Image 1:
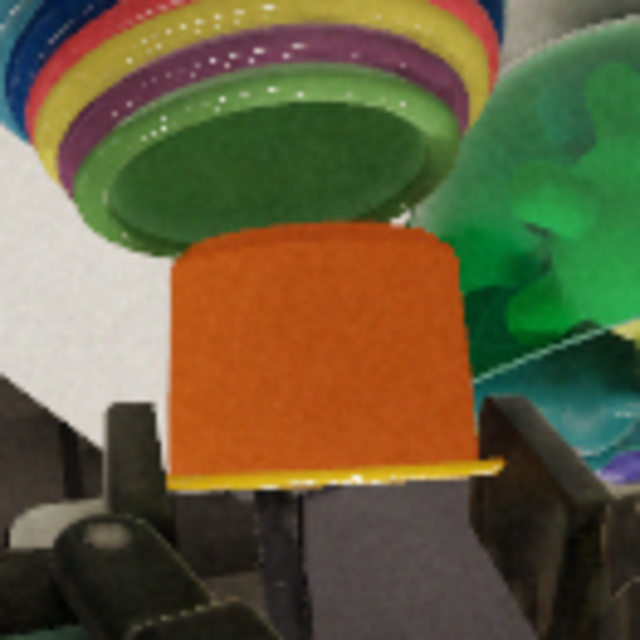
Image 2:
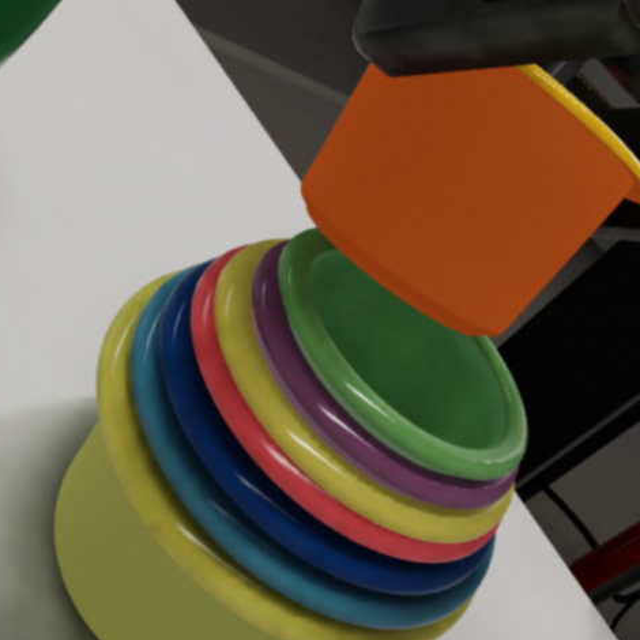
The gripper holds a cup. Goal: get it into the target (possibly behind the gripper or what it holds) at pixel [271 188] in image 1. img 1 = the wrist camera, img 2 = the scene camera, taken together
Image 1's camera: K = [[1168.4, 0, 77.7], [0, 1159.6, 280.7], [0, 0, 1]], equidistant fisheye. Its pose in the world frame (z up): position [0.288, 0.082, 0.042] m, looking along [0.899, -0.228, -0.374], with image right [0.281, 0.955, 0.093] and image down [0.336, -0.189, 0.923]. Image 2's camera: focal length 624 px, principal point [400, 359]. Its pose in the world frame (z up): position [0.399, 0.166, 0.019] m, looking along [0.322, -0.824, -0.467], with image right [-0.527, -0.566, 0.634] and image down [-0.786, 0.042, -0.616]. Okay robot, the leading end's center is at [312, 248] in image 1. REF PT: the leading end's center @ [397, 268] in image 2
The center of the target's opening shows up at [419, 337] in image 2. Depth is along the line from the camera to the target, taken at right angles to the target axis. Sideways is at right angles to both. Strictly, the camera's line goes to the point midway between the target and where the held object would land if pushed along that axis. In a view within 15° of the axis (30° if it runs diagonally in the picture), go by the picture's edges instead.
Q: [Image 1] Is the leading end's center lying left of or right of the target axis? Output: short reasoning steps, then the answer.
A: Leading end at [312, 248], target at [271, 188]
Gap along the axis ≈ 5.8 mm
Pushed straight in, it lands at [305, 212]
Its miss has a component of 28.6 px right
Scale that way ≈ 6.95 px/mm
Offset = 28.6 / 6.95 = 4.1 mm
Answer: Right
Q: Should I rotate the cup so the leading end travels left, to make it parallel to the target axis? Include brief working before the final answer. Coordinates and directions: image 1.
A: Leading end at [312, 248]
30 mm back along its center line: [322, 454]
If it were straight, that would be at [346, 446]
The difference has a component of 24.8 px left
At about 7.12 px/mm, that's 24.8 / 7.12 = 3.5 mm
Its rear end leans asin(3.5 / 30) = 7° that way, so its leading end points right
Answer: Yes
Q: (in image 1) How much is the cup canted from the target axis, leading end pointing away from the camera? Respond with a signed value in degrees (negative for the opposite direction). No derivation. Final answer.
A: -12
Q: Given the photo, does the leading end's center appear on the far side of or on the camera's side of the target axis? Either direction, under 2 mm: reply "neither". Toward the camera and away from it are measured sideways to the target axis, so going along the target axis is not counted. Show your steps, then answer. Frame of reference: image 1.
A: Image 1: leading end at [312, 248], target at [271, 188]
Image 2: leading end at [397, 268], target at [419, 337]
Let g be the gap along the axis, d the offset away from image 1's camera, and s the offset to the right in image 1
s ≈ 4.1 mm
In image 1 it looks 9.6 mm out along the axis: 0.9 g + 0.43 d - 0.01 s = 9.6
In image 2 it looks -11.2 mm across the axis (down is positive): -0.91 d - 0.41 s = -11.2
Solving: g = 5.7 mm, d = 10.5 mm
Answer: Far side
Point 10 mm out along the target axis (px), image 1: [283, 253]
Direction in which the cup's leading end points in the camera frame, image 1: [-0.03, -0.99, 0.16]
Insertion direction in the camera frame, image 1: [-0.09, -0.92, 0.37]
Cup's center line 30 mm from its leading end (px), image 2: [508, 116]
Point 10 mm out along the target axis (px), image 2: [458, 299]
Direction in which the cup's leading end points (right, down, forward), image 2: [-0.58, 0.76, 0.29]
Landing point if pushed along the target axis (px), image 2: [376, 290]
